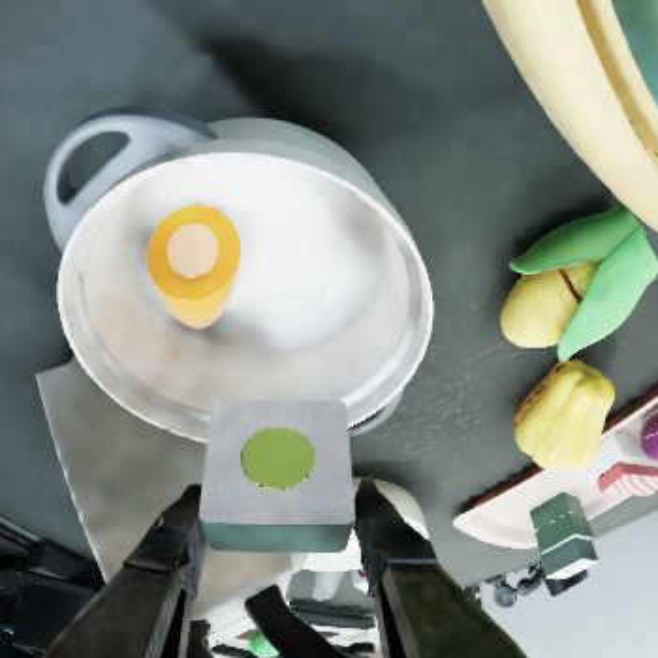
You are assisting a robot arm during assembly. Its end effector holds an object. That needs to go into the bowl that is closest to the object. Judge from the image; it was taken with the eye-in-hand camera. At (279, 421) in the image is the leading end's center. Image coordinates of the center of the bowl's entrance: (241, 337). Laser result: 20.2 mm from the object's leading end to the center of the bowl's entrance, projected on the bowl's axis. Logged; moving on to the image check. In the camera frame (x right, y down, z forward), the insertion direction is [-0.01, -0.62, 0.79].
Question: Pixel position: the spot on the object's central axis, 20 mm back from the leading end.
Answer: (278, 481)
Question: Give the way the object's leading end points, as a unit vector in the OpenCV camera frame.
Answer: [-0.01, -0.65, 0.76]
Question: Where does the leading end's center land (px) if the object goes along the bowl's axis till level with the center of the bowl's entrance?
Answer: (280, 371)
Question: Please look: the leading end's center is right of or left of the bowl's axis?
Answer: right
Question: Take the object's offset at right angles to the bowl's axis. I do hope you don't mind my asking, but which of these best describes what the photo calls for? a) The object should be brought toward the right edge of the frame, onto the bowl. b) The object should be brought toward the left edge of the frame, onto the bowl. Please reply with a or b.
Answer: b
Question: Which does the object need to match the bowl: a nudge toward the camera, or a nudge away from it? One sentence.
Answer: It needs a nudge toward the camera.
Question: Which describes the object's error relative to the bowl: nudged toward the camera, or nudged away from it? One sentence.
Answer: It's nudged away from the camera.
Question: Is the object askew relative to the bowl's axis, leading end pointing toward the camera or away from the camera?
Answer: toward
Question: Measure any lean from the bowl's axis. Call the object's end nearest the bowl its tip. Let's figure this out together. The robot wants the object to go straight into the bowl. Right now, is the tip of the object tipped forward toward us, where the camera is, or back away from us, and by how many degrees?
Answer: Forward toward us, 2 degrees.
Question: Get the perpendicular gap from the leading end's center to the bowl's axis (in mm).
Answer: 18.7
